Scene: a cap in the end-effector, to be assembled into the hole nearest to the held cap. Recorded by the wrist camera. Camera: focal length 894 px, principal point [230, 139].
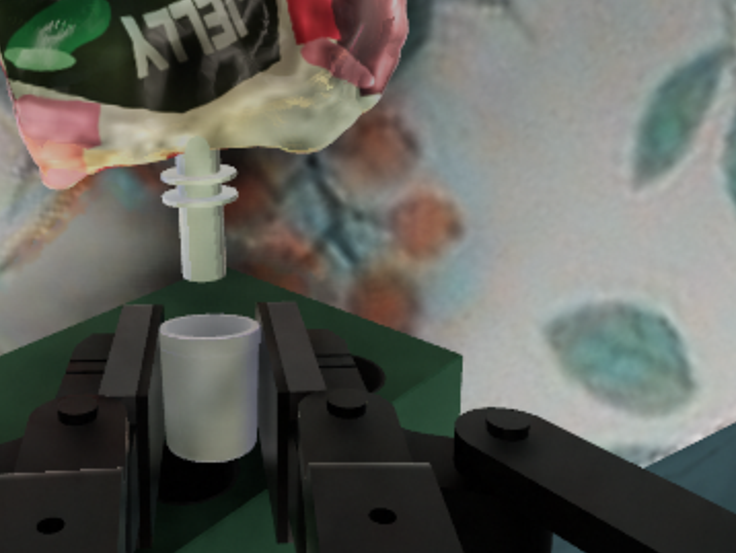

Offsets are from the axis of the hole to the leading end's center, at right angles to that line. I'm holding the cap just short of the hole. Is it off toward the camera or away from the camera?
It's off away from the camera.

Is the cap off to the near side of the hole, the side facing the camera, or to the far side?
far

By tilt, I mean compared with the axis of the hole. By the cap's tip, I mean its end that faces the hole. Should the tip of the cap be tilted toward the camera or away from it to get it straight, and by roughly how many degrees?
Away from the camera, 13°

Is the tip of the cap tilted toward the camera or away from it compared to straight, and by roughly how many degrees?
Toward the camera, 13°

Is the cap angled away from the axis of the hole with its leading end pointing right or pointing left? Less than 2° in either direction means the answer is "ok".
ok

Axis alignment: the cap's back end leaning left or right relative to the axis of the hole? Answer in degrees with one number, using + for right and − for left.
1

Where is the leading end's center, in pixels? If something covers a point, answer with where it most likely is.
[211, 448]

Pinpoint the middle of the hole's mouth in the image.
[185, 470]

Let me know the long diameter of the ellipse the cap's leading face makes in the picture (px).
90 px

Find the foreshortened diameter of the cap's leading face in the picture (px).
35 px

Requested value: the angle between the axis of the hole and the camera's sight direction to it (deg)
55°

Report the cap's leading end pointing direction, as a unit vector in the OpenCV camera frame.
[0.02, 1.00, 0.04]

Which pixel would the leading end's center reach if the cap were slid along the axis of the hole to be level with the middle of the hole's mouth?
[212, 462]

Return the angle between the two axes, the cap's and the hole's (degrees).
13°
